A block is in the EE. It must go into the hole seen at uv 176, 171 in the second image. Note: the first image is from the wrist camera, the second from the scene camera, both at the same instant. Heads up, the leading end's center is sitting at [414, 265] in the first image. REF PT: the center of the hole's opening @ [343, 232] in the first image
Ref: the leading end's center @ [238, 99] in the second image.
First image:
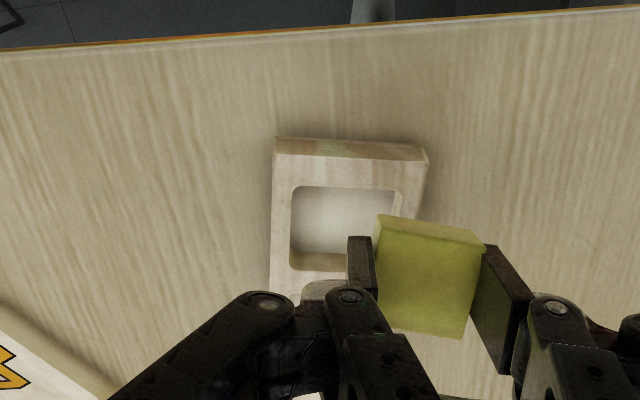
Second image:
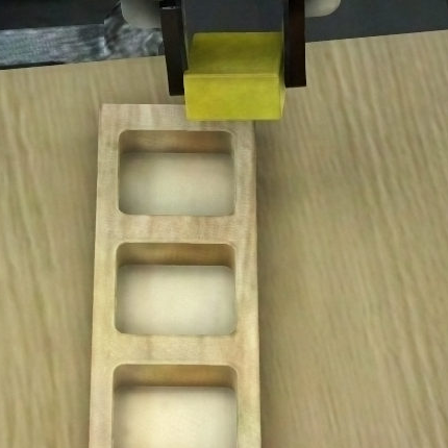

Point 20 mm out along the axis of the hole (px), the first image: [347, 267]
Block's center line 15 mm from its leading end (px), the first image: [421, 283]
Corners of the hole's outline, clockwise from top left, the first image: [292, 185], [404, 191], [387, 274], [286, 270]
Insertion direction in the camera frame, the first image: [-0.04, -0.54, 0.84]
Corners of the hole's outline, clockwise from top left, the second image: [119, 128], [235, 130], [235, 215], [115, 214]
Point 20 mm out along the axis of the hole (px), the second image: [176, 131]
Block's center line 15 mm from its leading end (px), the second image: [235, 58]
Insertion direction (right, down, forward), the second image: [0.00, 0.64, 0.77]
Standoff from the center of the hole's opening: 2.76 cm
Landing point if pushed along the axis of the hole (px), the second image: [236, 154]
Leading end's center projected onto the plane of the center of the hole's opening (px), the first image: [400, 217]

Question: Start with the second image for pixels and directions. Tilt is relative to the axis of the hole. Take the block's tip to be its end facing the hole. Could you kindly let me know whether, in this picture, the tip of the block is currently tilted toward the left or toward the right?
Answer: The tip is tilted toward the right.

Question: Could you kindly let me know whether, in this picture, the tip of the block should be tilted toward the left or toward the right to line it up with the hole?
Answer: The tip should be tilted toward the left.

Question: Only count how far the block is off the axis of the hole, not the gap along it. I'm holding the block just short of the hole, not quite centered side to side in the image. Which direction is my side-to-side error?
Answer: Rightward.

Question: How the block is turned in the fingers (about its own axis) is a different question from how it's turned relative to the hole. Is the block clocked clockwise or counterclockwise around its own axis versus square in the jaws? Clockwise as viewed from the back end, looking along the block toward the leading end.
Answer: Clockwise

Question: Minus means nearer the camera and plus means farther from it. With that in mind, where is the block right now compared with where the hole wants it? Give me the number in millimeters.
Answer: +8.3 mm

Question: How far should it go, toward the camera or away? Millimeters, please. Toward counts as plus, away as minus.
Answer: +8.3 mm

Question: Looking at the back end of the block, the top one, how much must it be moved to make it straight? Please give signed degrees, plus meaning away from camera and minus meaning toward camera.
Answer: -18°

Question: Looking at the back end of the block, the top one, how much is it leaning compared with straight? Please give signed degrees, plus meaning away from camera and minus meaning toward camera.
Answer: +18°

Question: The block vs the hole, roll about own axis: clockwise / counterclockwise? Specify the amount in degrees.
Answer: Clockwise, 6°

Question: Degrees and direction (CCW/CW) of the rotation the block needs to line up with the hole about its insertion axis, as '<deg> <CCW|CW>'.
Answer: 6 CCW

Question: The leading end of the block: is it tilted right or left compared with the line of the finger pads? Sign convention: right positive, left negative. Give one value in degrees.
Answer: 0

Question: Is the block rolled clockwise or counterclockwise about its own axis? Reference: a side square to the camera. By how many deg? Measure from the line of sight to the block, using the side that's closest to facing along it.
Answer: Clockwise, 8°
